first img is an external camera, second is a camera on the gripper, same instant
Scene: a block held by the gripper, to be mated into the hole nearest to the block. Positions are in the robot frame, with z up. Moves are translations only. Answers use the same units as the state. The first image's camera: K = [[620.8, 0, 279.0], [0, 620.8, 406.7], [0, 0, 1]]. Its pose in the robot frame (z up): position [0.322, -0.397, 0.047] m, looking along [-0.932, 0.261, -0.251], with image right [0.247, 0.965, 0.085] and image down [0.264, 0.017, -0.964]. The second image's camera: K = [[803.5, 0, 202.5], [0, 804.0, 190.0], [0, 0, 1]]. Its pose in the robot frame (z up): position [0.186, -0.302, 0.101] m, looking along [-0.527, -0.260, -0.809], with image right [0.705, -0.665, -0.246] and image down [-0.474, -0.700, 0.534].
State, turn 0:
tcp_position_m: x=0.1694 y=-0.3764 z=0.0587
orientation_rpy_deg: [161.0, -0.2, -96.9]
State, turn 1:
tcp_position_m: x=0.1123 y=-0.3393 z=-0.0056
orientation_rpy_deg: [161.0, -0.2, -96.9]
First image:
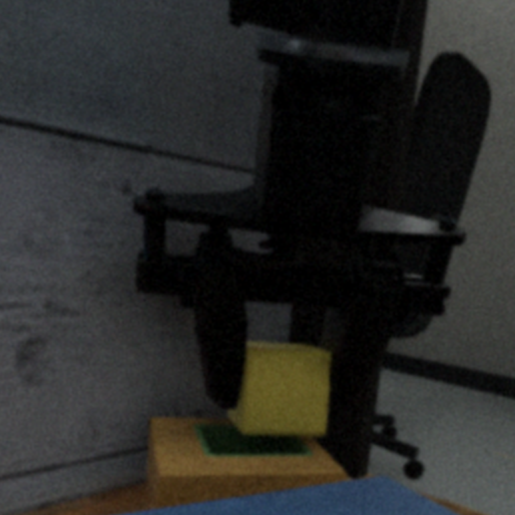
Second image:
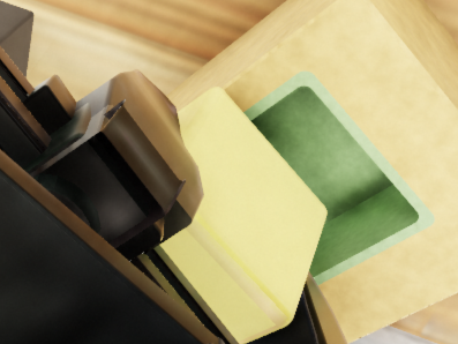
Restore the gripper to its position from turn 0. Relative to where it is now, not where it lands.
x=0.0571 y=-0.0371 z=0.0643
